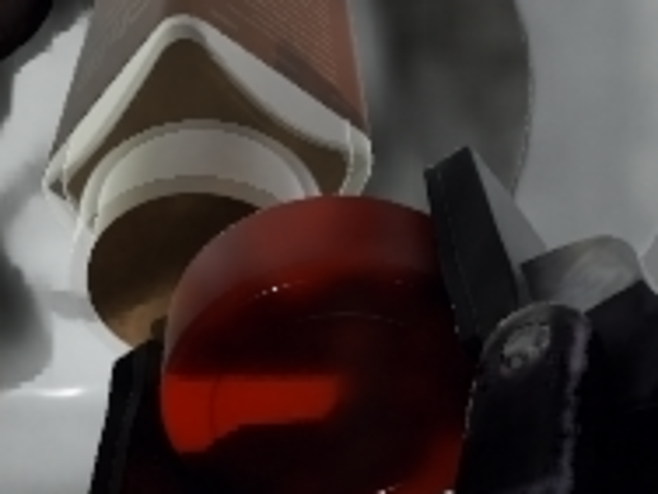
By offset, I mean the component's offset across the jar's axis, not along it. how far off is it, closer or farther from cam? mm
closer, 4 mm
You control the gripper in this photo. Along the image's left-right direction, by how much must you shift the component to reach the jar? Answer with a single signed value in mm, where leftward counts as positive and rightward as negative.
+19 mm
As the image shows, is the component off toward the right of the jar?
Yes
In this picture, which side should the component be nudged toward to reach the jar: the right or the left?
It should be nudged toward the left.
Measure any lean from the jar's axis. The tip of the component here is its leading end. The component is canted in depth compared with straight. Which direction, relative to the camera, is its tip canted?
Away from the camera
